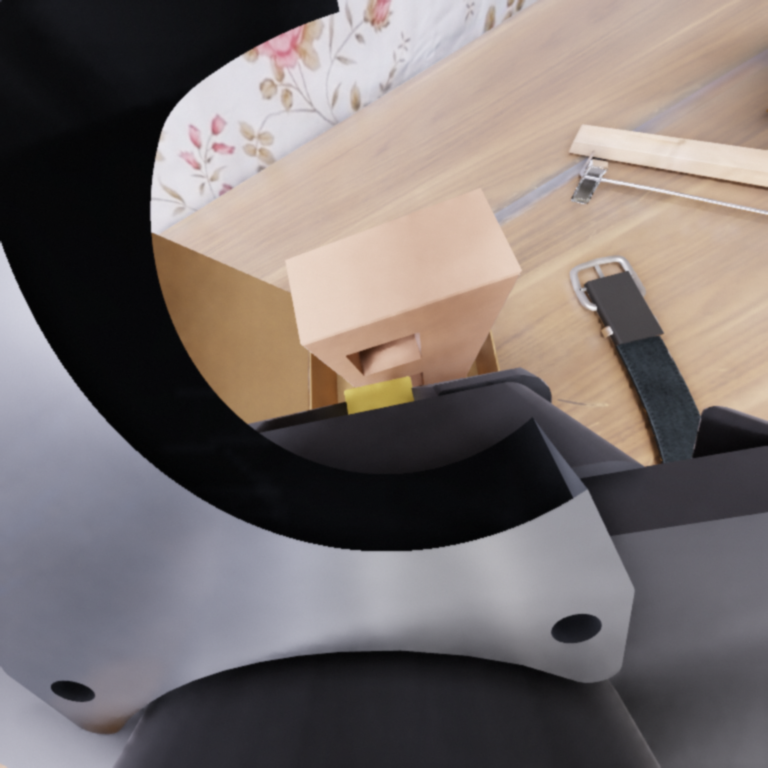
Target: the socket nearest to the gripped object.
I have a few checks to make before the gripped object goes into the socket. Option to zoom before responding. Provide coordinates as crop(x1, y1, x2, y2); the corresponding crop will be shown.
crop(260, 260, 460, 460)
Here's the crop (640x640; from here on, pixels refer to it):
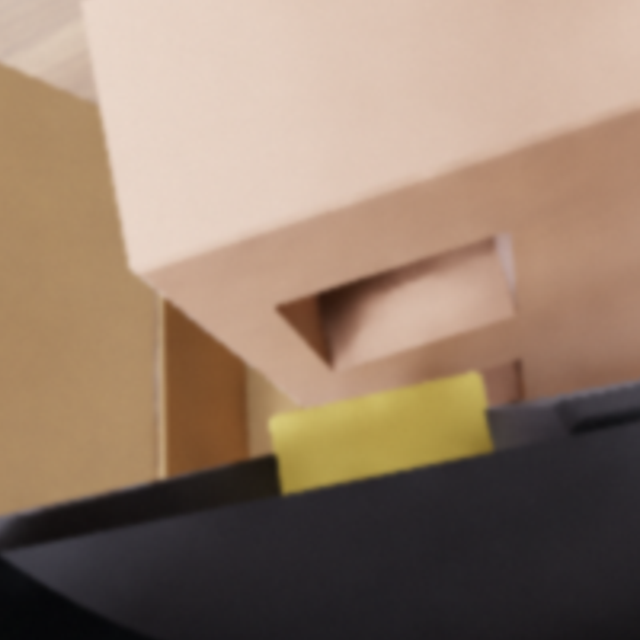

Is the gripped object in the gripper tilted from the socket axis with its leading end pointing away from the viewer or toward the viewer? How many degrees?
4 deg toward

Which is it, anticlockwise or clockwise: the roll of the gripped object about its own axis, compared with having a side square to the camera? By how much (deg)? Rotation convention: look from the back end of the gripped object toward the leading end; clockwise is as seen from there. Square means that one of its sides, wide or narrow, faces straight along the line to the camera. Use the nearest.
5 deg anticlockwise

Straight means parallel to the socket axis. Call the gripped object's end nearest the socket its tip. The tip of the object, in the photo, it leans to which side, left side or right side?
right

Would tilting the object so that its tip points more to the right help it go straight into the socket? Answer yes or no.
no

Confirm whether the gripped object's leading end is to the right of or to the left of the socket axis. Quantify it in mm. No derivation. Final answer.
7.4 mm left

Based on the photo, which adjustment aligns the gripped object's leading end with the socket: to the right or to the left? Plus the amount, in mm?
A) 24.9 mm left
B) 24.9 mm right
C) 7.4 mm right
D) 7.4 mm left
C

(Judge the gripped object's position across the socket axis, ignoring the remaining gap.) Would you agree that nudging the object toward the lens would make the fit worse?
No

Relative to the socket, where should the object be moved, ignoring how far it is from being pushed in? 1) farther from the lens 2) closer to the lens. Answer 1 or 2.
2
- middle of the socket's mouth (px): (409, 311)
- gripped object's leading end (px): (386, 411)
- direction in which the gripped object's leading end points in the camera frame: [-0.19, -0.96, 0.21]
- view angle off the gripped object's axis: 79 deg
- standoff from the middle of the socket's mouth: 12.9 mm
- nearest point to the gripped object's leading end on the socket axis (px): (432, 390)
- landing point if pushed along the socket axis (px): (365, 334)
